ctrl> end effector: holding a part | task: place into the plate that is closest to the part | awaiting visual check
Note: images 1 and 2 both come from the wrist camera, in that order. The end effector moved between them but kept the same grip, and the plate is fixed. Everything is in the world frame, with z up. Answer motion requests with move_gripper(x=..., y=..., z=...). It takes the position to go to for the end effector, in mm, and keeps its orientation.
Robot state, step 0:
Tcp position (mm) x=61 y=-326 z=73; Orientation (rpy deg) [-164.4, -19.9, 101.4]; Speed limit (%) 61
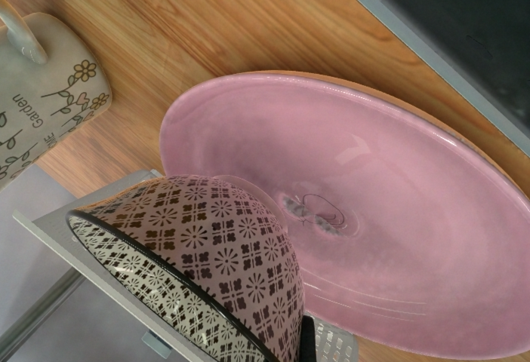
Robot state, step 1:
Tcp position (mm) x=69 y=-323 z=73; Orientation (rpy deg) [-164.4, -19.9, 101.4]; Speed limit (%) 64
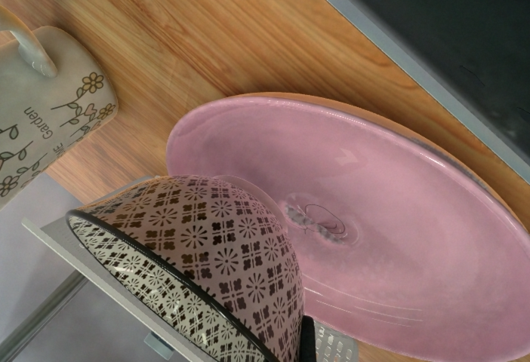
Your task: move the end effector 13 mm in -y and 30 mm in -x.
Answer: move_gripper(x=39, y=-336, z=73)

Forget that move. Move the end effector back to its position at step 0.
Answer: move_gripper(x=61, y=-326, z=73)
